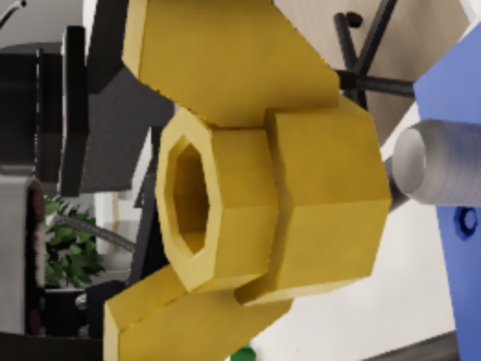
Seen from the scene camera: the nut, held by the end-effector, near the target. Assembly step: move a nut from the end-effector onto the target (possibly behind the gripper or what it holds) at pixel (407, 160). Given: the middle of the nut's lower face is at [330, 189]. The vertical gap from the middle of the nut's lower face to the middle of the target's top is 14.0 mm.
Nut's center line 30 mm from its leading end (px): [166, 200]
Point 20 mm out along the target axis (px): [305, 154]
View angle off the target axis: 59°
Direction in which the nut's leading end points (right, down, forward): [0.84, -0.07, 0.54]
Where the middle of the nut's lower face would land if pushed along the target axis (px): [399, 192]

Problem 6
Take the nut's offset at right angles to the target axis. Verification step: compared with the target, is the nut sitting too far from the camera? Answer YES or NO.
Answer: YES

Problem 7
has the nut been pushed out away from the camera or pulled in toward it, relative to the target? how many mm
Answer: pushed out away from the camera, 2.2 mm

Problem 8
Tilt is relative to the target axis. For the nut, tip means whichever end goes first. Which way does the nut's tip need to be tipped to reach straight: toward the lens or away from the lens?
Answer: Toward the lens, by 8°.

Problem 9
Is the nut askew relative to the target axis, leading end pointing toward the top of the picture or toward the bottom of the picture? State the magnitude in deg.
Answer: Up, 5°

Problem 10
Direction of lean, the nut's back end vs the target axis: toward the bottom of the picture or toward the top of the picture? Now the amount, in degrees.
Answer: Down, 5°
